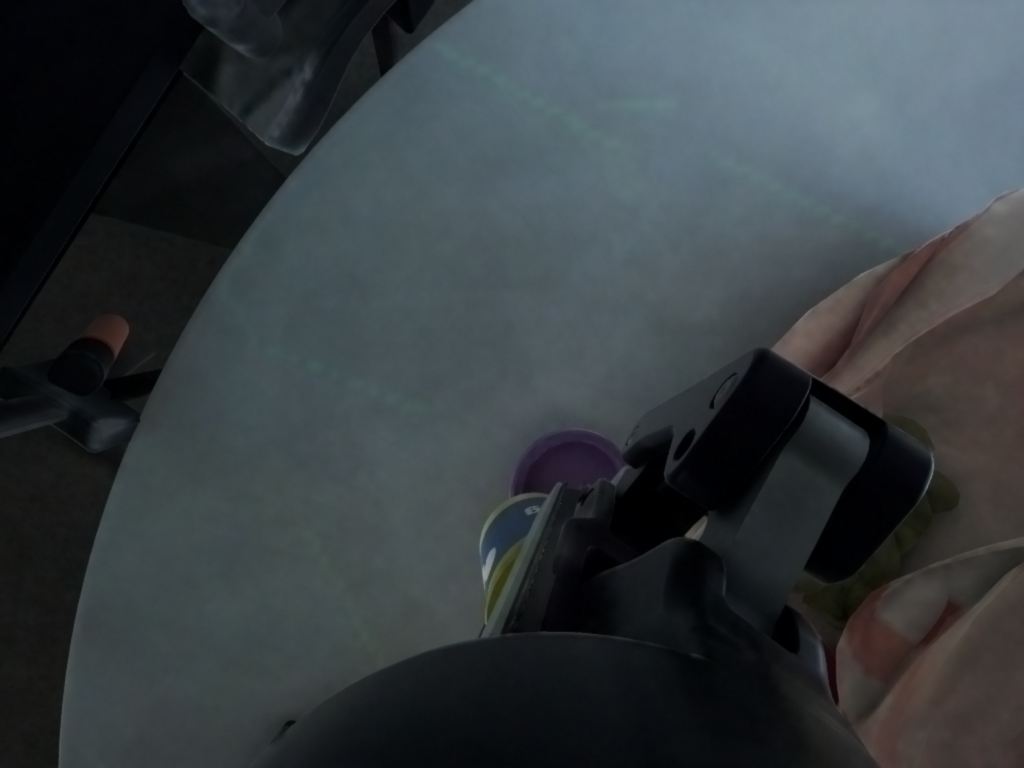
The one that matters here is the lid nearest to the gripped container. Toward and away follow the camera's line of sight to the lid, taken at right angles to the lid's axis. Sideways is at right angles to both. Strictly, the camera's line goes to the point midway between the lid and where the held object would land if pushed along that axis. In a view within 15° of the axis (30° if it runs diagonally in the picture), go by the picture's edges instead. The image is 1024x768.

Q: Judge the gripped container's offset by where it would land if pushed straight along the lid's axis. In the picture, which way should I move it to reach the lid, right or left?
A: right
